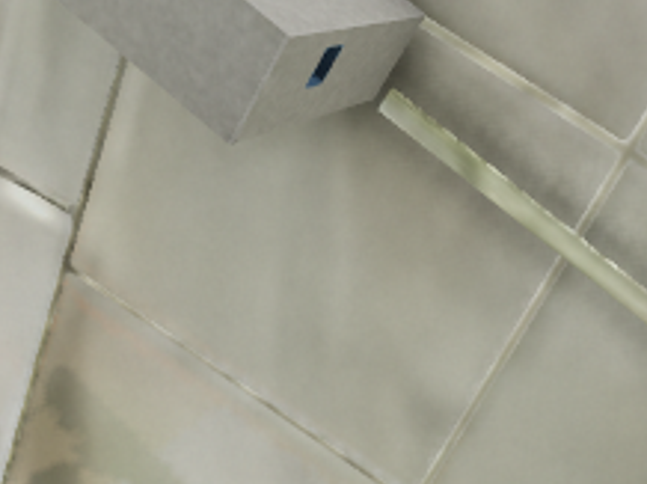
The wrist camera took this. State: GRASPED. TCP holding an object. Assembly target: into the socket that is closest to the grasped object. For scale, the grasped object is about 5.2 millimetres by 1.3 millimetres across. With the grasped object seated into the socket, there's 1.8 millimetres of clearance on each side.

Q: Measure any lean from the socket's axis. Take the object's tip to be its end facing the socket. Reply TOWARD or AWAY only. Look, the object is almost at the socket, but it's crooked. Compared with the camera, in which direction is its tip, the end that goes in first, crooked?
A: TOWARD
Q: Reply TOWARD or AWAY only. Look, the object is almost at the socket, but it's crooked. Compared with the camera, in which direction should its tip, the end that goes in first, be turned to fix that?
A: AWAY
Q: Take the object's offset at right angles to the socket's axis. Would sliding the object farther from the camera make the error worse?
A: Yes
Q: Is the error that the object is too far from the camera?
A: Yes
